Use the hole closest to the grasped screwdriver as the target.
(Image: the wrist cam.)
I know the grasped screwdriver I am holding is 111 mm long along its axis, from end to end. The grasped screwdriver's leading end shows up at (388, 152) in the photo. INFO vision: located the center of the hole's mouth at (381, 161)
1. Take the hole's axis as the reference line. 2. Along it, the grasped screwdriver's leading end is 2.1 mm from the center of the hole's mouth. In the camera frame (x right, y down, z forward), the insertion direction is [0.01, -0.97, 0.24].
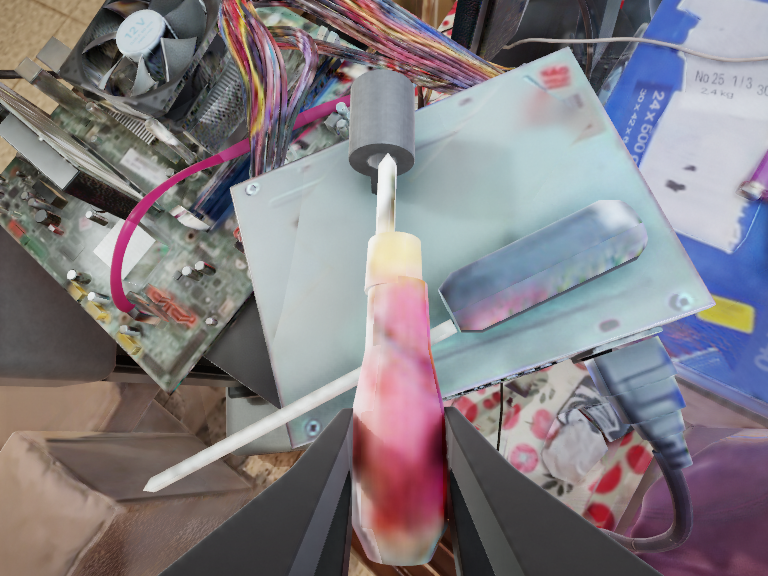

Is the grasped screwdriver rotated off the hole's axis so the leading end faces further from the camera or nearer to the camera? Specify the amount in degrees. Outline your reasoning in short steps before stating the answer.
Leading end at (388, 152)
50 mm back along its center line: (383, 305)
If it were straight, that would be at (386, 310)
The difference has a component of 3.5 px nearer to the camera
At about 0.71 px/mm, that's 3.5 / 0.71 = 4.9 mm
Its tail end leans asin(4.9 / 50) = 6° that way, so its leading end points further from the camera
Answer: 6 degrees further

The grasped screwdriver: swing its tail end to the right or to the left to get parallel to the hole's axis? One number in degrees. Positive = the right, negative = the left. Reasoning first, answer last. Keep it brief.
Leading end at (388, 152)
50 mm back along its center line: (383, 305)
If it were straight, that would be at (386, 310)
The difference has a component of 3.0 px to the left
At about 3.59 px/mm, that's 3.0 / 3.59 = 0.8 mm
Its tail end leans asin(0.8 / 50) = 1° that way, so its leading end points to the right
Answer: +1

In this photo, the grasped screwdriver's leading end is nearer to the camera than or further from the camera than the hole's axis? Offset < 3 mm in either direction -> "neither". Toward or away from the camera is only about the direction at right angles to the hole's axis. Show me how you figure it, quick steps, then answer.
Leading end at (388, 152), hole at (381, 161)
Gap along the axis ≈ 2.1 mm
Pushed straight in, it lands at (388, 146)
Its miss has a component of 15.4 px nearer to the camera
Scale that way ≈ 1.67 px/mm
Offset = 15.4 / 1.67 = 9.2 mm
Answer: Nearer
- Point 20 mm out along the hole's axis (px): (380, 217)
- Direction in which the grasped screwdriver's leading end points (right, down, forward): [0.03, -0.94, 0.34]
